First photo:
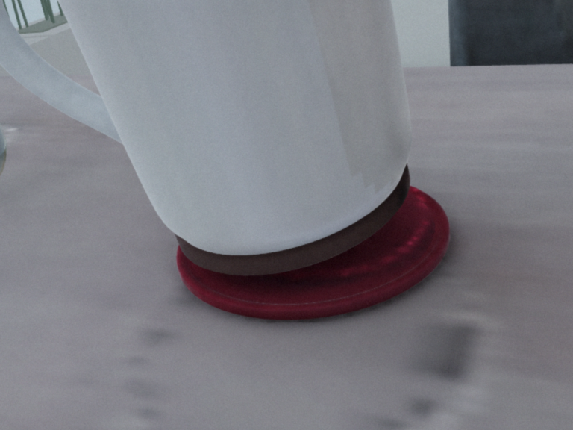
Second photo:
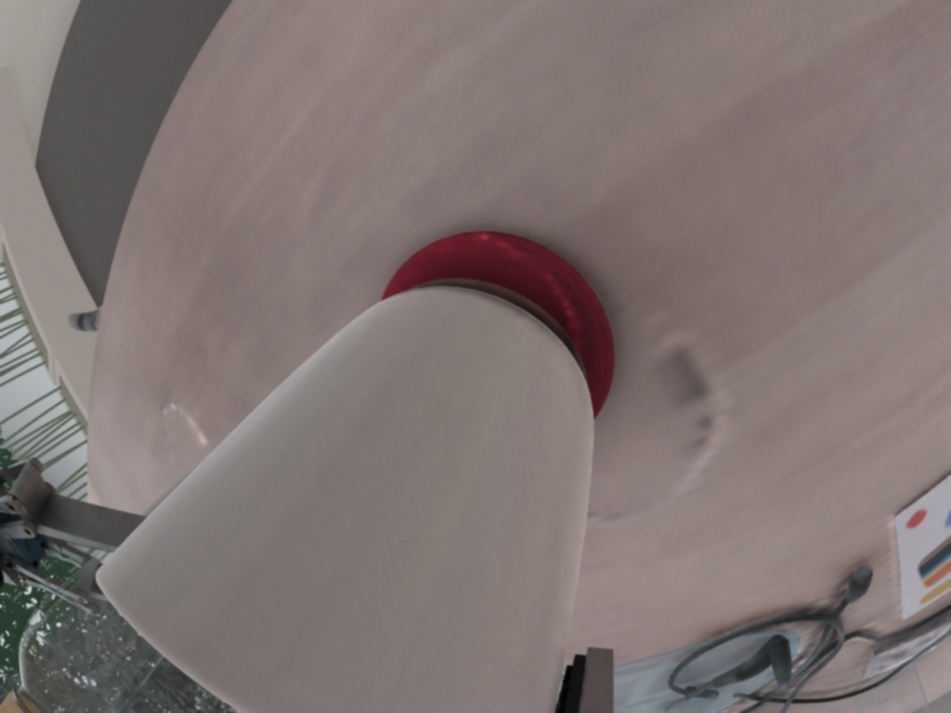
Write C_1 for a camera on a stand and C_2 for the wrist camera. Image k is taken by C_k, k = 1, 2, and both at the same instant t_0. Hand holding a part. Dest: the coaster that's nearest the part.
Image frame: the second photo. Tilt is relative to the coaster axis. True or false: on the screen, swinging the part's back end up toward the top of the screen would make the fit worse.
False
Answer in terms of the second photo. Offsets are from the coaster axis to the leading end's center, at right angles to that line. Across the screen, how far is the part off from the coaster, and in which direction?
1.7 mm to the left
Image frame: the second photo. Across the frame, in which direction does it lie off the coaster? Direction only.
left
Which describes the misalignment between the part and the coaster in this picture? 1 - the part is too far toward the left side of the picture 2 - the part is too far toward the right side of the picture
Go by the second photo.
1
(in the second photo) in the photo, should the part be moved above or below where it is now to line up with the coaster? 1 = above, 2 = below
1
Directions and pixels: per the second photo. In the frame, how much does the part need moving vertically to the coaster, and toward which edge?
4.2 mm, toward the top edge
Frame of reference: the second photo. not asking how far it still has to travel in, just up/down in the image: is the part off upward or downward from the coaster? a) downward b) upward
a
